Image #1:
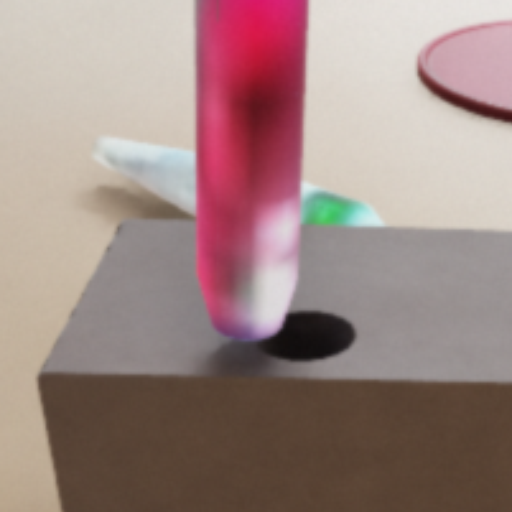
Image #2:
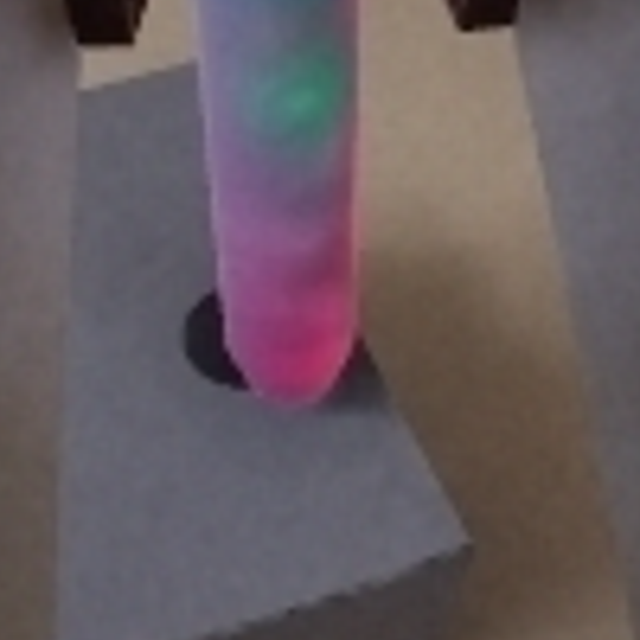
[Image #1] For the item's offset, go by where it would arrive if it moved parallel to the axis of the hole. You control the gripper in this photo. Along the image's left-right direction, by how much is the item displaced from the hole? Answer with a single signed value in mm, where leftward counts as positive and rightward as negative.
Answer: +6 mm
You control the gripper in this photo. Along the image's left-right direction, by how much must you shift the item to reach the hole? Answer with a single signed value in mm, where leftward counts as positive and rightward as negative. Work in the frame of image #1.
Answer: -6 mm
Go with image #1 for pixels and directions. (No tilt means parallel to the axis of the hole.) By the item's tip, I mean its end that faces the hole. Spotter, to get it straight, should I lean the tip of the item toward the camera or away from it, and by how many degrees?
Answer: Toward the camera, 2°
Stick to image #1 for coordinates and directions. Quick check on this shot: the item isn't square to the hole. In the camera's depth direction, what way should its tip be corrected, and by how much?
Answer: Toward the camera, 2°
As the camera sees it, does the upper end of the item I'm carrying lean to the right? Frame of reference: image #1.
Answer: Yes
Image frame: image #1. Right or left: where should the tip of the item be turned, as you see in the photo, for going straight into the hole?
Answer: right
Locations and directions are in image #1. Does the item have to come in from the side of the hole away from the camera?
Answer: No
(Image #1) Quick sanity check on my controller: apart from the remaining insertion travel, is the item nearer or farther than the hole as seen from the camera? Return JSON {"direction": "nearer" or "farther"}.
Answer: {"direction": "nearer"}
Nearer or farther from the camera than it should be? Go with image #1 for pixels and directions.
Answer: nearer
